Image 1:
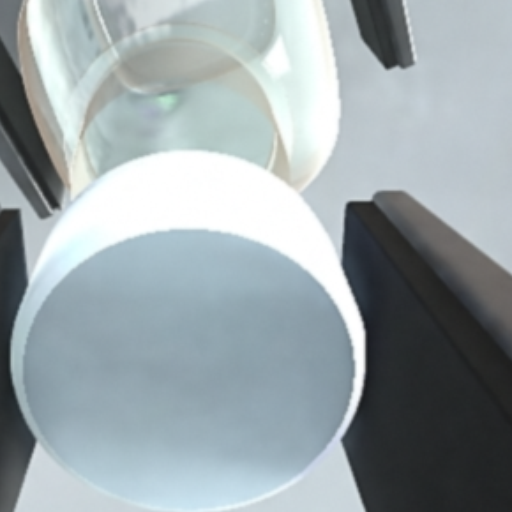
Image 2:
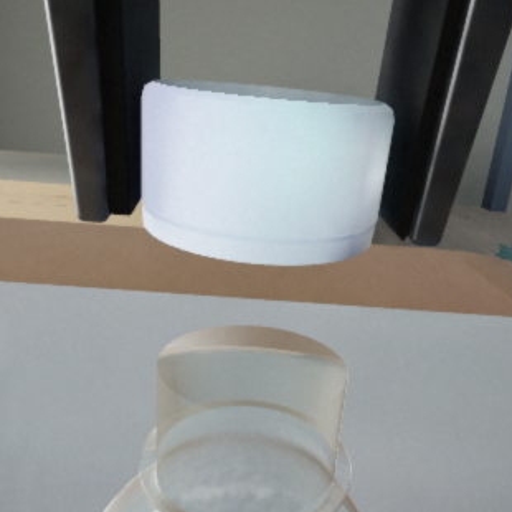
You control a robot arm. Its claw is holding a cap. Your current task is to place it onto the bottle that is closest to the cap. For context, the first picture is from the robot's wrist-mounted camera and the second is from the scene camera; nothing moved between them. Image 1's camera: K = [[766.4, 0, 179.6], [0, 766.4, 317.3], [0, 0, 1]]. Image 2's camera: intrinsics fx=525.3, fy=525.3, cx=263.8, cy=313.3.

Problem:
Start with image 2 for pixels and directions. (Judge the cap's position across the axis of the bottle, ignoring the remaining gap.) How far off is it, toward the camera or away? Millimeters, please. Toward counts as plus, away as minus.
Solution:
-4.7 mm
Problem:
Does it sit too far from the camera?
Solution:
Yes.
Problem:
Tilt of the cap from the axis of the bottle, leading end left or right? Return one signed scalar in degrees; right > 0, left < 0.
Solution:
-1.0
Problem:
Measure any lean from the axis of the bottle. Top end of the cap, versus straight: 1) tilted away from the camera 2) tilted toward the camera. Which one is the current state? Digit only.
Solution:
2
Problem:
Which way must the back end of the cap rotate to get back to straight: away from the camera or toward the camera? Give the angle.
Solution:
Away from the camera, 3.9°
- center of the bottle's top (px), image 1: (180, 189)
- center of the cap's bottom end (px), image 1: (187, 294)
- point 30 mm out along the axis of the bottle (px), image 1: (183, 289)
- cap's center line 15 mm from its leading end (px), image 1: (188, 356)
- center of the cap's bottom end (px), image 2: (258, 224)
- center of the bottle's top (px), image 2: (253, 362)
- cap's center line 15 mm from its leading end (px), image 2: (266, 130)
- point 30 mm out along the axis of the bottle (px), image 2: (265, 187)
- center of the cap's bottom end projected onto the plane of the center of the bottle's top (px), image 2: (249, 350)
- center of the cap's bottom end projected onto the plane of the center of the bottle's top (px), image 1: (185, 218)
